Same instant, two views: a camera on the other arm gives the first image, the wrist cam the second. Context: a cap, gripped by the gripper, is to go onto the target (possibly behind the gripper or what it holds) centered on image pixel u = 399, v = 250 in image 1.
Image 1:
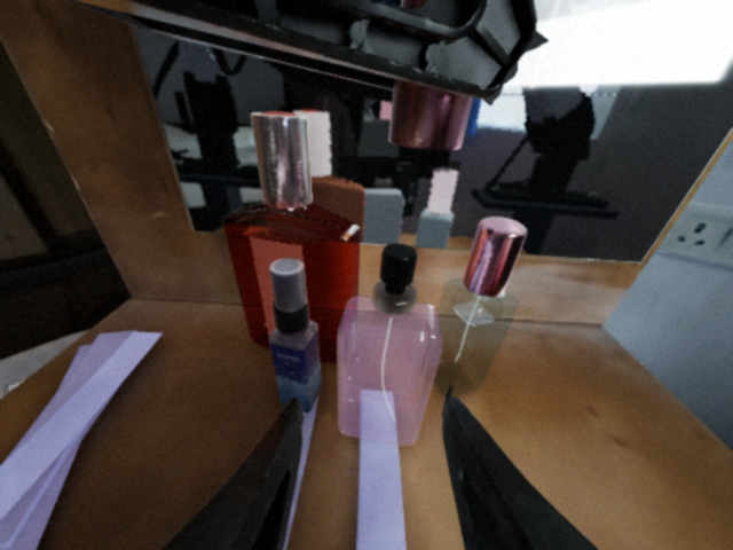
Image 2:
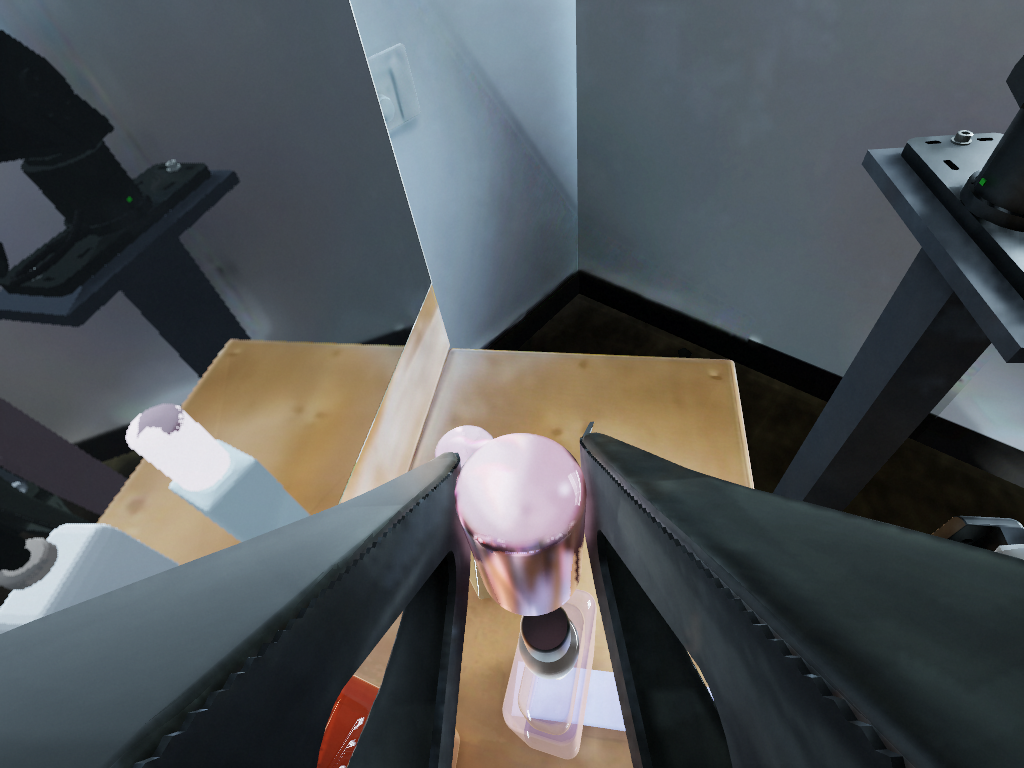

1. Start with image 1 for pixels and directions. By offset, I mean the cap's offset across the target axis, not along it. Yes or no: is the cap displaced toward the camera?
No
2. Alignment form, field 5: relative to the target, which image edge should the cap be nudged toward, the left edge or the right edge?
Left edge
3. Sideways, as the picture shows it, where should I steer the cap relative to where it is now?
Further left
